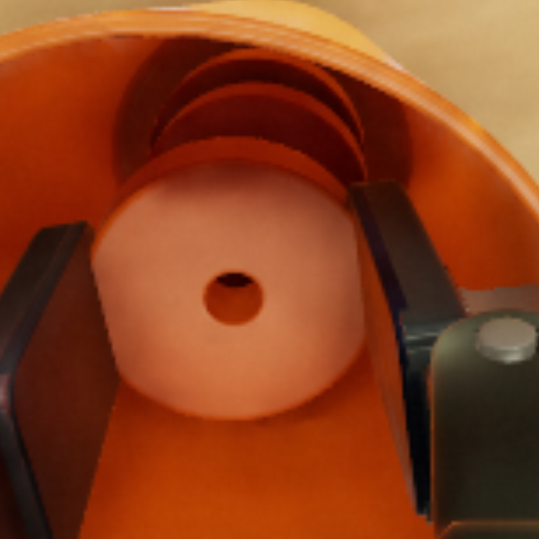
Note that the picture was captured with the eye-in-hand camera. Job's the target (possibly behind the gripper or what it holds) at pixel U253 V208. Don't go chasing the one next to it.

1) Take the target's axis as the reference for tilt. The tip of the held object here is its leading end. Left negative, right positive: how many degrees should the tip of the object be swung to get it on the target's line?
6°
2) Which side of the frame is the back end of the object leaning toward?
Right
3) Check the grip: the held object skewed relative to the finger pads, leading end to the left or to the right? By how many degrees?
0°
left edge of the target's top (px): x=138, y=179
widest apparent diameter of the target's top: 235 px
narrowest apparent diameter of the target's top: 214 px
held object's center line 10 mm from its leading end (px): x=233, y=300
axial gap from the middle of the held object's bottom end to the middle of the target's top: 20 mm
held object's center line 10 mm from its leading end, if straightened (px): x=225, y=299
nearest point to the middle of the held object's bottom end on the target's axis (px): x=239, y=264
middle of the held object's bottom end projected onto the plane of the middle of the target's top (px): x=249, y=208
